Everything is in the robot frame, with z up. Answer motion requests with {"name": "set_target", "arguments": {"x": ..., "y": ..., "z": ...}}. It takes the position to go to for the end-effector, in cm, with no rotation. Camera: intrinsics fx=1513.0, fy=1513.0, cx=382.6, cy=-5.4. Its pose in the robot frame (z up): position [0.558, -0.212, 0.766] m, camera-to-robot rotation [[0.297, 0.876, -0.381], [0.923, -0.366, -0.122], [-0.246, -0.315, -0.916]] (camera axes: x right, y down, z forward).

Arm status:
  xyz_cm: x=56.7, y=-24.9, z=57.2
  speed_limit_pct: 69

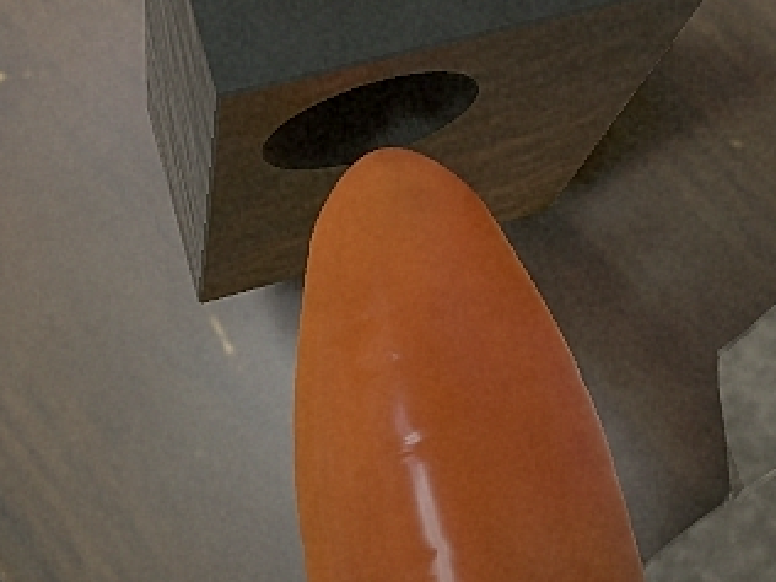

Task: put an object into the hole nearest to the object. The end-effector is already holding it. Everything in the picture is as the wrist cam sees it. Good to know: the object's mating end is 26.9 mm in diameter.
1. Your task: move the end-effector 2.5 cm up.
{"name": "set_target", "arguments": {"x": 56.7, "y": -24.9, "z": 59.7}}

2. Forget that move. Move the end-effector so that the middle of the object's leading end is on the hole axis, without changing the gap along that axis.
{"name": "set_target", "arguments": {"x": 56.7, "y": -25.0, "z": 56.7}}

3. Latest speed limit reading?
69%
